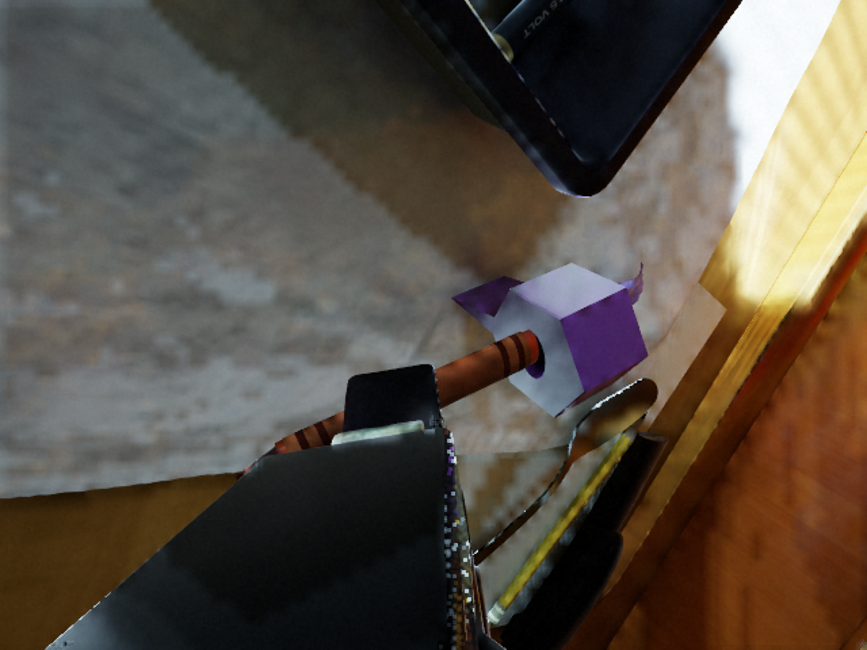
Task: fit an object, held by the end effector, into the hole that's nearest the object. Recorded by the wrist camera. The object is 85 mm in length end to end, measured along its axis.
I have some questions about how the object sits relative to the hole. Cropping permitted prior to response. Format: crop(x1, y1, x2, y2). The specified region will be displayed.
crop(400, 190, 620, 410)
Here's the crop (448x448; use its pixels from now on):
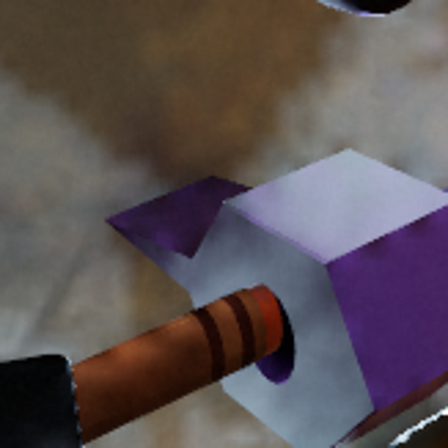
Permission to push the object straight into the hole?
No. Swing the object's rear end 7° toward the viewer, pivoting on its leading end. Move the object 2.5 mm toward the bottom of the picture and 11.9 mm away from the viewer. Then push it straight in.
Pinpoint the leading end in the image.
(269, 316)
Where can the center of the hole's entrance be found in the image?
(268, 335)
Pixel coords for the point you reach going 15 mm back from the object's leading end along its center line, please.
(179, 358)
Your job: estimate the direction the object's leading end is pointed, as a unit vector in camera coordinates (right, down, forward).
[0.89, -0.37, 0.28]
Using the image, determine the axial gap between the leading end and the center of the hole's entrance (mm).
5.8
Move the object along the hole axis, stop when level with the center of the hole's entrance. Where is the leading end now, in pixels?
(300, 301)
